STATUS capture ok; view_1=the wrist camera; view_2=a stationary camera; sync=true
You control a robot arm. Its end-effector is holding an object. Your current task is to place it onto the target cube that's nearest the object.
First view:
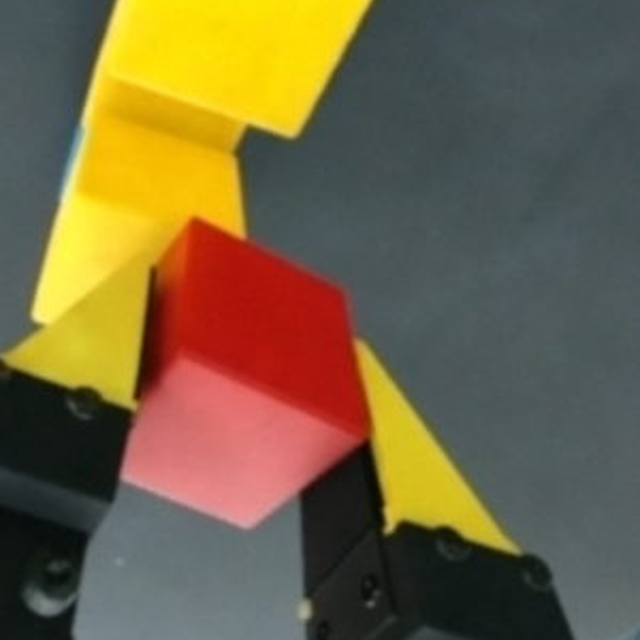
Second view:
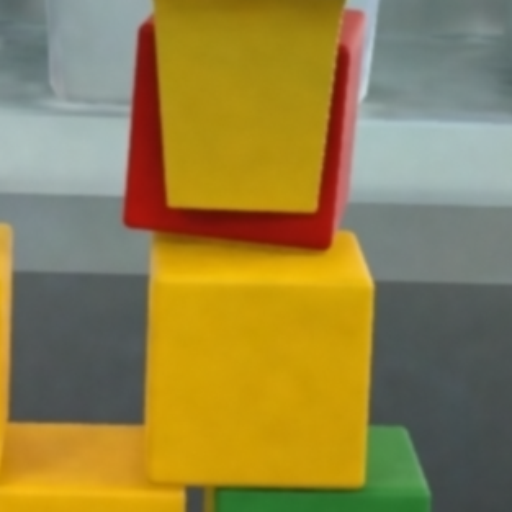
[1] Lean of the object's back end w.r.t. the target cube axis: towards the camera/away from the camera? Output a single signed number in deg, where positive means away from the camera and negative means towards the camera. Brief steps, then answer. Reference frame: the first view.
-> Leading end at (222, 306)
20 mm back along its center line: (220, 397)
If it were straight, that would be at (228, 395)
The difference has a component of 2.3 px away from the camera
At about 4.43 px/mm, that's 2.3 / 4.43 = 0.5 mm
Its back end leans asin(0.5 / 20) = 1° that way, so its leading end points towards the camera
=> +1
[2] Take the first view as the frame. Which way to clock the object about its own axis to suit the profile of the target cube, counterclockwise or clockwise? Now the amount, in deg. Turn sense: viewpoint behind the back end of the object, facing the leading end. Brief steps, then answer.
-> Across its leading end, its midline runs from (147, 270) to (294, 341)
Matched to the target cube, that would run from (141, 280) to (301, 332)
So it's rolled about 10° clockwise
=> Counterclockwise, 10 deg
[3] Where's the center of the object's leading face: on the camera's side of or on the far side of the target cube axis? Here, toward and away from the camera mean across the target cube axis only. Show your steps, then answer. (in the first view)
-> The first view: leading end at (222, 306), target cube at (134, 285)
The second view: leading end at (238, 214), target cube at (258, 251)
Let g be the gap along the axis, d the offset away from the first view's camera, and s the offset to the right in the first view
s ≈ 15.5 mm
In the first view it looks 2.4 mm out along the axis: 0.65 g + 0.76 d - 0.07 s = 2.4
In the second view it looks 5.3 mm out along the axis: 0.97 g + 0.09 d + 0.22 s = 5.3
Solving: g = 1.7 mm, d = 3.2 mm
=> Far side
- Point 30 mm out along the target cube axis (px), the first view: (121, 423)
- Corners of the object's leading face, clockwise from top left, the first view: (192, 210), (347, 289), (247, 386), (108, 323)
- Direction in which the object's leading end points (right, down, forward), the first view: [0.09, -0.62, 0.78]
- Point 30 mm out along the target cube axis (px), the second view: (267, 41)
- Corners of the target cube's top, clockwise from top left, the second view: (150, 224), (356, 229), (375, 281), (152, 275)
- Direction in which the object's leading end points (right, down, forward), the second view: [-0.09, 0.98, 0.20]
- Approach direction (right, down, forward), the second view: [-0.04, 0.99, 0.15]
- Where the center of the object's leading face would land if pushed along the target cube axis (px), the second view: (238, 225)
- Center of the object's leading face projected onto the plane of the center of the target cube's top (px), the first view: (222, 300)
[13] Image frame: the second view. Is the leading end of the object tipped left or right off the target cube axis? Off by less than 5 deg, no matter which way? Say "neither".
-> neither
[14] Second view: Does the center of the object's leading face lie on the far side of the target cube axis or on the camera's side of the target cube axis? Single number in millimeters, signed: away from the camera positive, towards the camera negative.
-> +15.5
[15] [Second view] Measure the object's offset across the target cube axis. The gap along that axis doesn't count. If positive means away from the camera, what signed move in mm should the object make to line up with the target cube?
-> -15.5 mm
